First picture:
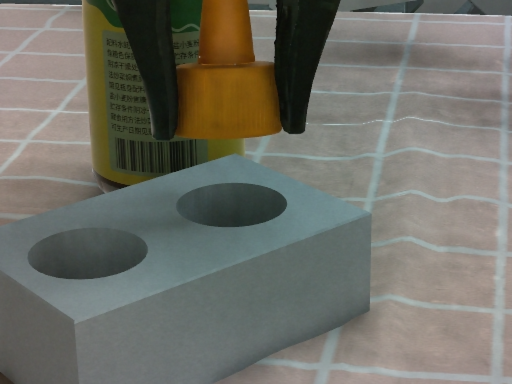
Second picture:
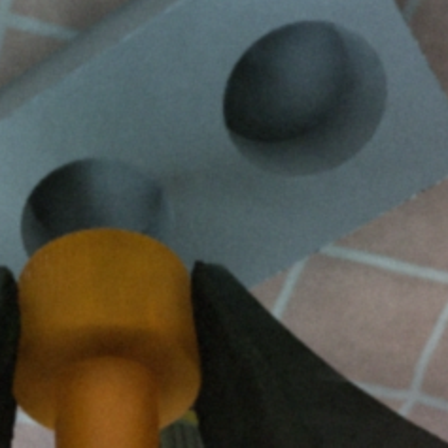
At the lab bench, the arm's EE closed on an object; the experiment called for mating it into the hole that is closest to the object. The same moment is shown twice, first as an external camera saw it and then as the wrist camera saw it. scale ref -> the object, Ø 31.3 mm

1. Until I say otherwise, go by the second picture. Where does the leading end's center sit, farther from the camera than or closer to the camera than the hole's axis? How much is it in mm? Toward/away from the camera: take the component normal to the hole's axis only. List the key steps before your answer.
The second picture: leading end at [103, 291], hole at [97, 228]
The first picture: leading end at [227, 132], hole at [231, 204]
Let g be the gap along the axis, d the offset away from the second picture's camera, and s the offset to the right in the second picture
s ≈ 0.5 mm
In the second picture it looks 11.2 mm out along the axis: 0.48 g + 0.88 d = 11.2
In the first picture it looks 20.7 mm out along the axis: 0.92 g + 0.4 d - 0.04 s = 20.7
Solving: g = 22.3 mm, d = 0.6 mm
Final answer: Farther, 0.6 mm

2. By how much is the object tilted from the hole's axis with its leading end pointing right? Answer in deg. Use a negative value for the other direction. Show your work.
Leading end at [103, 291]
20 mm back along its center line: [107, 391]
If it were straight, that would be at [108, 368]
The difference has a component of 2.5 px left
At about 6.58 px/mm, that's 2.5 / 6.58 = 0.4 mm
Its back end leans asin(0.4 / 20) = 1° that way, so its leading end points right
Final answer: 1

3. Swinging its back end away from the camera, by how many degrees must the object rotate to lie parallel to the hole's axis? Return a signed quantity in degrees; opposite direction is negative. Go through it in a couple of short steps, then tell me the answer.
If it were straight, the object would be seen about 34° from end-on
It's seen about 48° from end-on
Its back end leans 48 - 34 = 14° farther from the camera, so its leading end points closer to the camera
Final answer: -14
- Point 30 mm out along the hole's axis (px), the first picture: [229, 107]
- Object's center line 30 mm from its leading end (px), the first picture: [224, 27]
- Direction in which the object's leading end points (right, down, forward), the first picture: [0.03, 0.99, 0.16]
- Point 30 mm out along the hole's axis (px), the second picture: [102, 315]
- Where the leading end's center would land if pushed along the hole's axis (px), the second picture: [100, 231]
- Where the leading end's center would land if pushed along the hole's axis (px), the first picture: [229, 203]
